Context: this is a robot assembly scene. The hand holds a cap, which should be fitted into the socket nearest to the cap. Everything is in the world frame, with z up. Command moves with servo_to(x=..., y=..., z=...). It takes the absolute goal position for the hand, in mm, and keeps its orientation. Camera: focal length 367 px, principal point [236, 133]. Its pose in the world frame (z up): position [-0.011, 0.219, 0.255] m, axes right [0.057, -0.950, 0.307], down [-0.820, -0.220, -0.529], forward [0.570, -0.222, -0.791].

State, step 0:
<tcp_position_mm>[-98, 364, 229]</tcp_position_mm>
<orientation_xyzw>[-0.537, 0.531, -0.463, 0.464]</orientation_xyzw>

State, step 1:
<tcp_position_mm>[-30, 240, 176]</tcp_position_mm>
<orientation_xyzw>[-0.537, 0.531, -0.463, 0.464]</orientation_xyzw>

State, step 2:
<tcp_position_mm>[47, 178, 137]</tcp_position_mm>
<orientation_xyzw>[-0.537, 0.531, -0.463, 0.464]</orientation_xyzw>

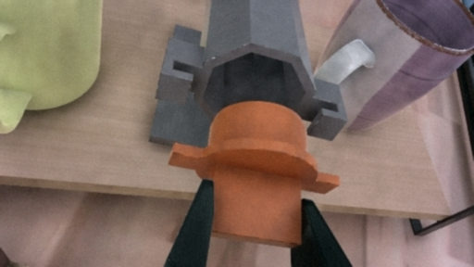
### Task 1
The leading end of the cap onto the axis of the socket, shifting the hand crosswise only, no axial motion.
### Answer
servo_to(x=48, y=181, z=141)
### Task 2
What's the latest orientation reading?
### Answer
[-0.537, 0.531, -0.463, 0.464]
